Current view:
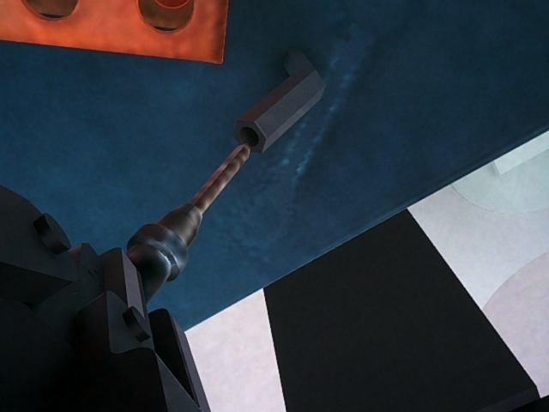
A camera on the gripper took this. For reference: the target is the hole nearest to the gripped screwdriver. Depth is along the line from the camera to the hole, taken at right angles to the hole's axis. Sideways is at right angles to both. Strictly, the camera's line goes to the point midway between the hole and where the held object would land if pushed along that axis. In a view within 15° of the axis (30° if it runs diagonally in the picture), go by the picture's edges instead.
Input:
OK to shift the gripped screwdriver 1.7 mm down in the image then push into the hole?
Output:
No. That move goes the wrong way. Swing the gripped screwdriver's tail end 5 deg up in the image and 7 deg away from the camera, pivoting on its leading end. Move the gripped screwdriver 1.7 mm up in the image. Then push it straight in.
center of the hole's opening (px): (249, 136)
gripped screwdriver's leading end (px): (247, 145)
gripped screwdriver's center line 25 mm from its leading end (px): (208, 193)
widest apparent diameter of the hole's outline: 23 px
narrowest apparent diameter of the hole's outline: 16 px
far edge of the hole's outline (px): (243, 141)
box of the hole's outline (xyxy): [239, 126, 258, 146]
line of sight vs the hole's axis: 46 deg
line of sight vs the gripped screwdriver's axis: 40 deg
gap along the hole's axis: 3.5 mm
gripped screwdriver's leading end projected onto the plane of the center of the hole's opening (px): (254, 140)
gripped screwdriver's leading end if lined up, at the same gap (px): (242, 142)
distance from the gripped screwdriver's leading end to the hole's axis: 1.8 mm
